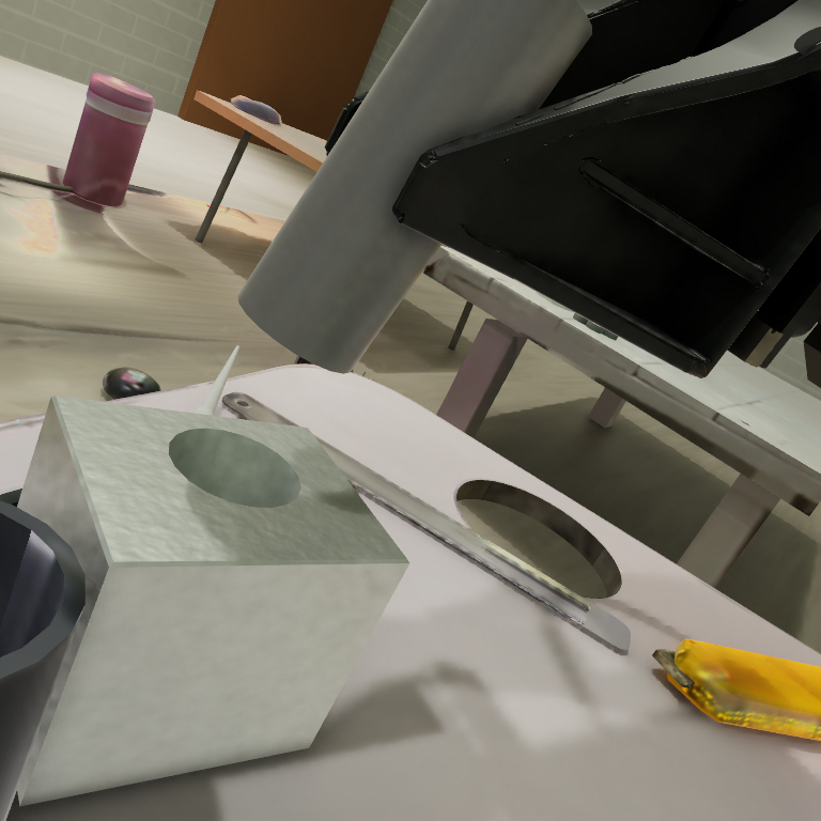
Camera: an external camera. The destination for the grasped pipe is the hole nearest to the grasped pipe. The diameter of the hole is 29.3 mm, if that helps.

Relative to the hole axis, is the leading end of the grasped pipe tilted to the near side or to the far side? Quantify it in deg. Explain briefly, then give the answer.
If it were straight, the grasped pipe would be seen about 72° from end-on
It's seen about 75° from end-on
Its rear end leans 75 - 72 = 3° to the far side, so its leading end points to the near side
So: Near side, 3°
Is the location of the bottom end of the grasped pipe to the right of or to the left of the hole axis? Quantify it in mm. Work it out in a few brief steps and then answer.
Leading end at (296, 332), hole at (236, 465)
Gap along the axis ≈ 33.2 mm
Pushed straight in, it lands at (239, 466)
Its miss has a component of 2.9 px right
Scale that way ≈ 4.71 px/mm
Offset = 2.9 / 4.71 = 0.6 mm
So: Right, 0.6 mm
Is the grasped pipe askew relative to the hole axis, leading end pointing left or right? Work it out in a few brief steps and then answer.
Leading end at (296, 332)
50 mm back along its center line: (443, 115)
If it were straight, that would be at (400, 87)
The difference has a component of 51.7 px right
At about 5.58 px/mm, that's 51.7 / 5.58 = 9.3 mm
Its rear end leans asin(9.3 / 50) = 11° that way, so its leading end points left
So: Left
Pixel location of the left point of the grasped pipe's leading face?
(238, 293)
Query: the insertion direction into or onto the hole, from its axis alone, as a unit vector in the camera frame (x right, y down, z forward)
[-0.42, 0.84, 0.33]
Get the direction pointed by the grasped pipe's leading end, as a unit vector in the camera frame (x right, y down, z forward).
[-0.58, 0.77, 0.26]
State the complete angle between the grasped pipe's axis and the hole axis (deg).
11°
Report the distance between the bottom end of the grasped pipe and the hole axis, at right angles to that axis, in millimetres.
0.6 mm
